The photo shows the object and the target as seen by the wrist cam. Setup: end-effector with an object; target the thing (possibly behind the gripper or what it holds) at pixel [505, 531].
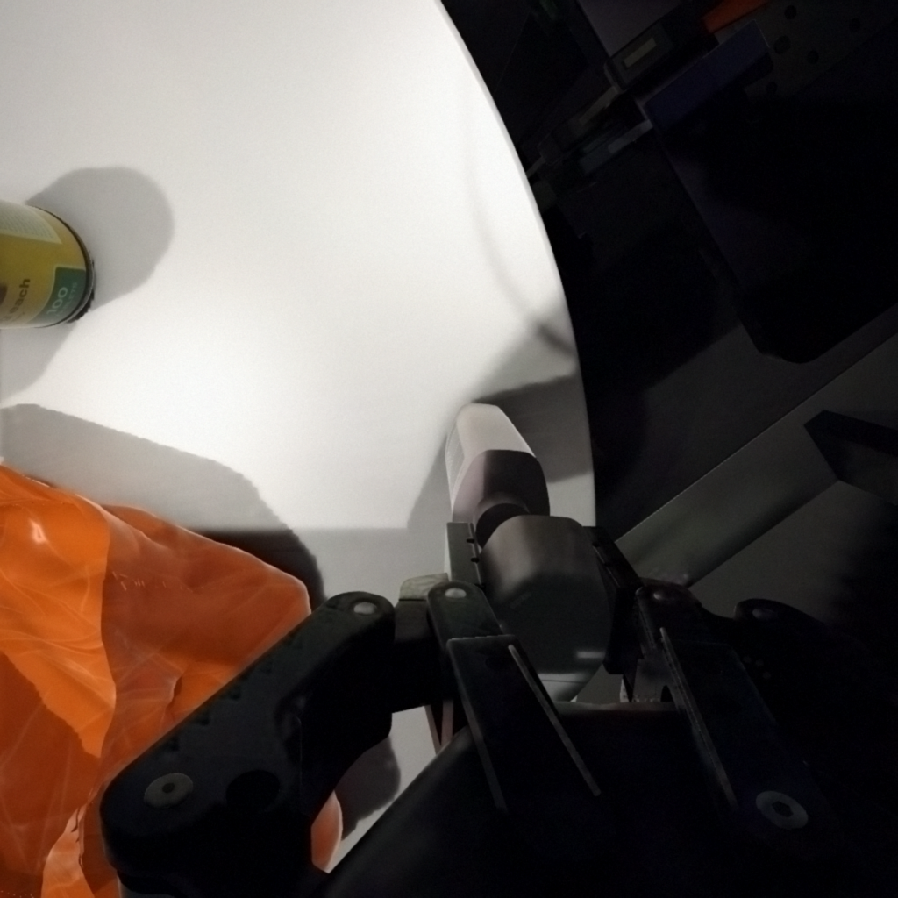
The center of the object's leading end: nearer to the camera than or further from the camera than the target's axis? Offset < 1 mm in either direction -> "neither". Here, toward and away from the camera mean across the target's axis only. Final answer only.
Further

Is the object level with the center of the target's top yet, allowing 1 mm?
No

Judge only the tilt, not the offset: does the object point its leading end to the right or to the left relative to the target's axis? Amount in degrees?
6° right

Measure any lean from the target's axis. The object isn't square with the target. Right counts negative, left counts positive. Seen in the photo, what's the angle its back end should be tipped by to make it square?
-6°
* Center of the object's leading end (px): [529, 584]
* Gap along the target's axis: 29.4 mm

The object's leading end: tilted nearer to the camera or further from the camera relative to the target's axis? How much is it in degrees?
19° nearer

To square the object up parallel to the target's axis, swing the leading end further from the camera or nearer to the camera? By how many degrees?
19° further
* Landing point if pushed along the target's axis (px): [514, 541]
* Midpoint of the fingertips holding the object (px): [521, 557]
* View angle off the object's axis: 46°
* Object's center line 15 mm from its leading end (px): [539, 630]
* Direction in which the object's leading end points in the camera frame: [-0.03, -0.54, 0.84]
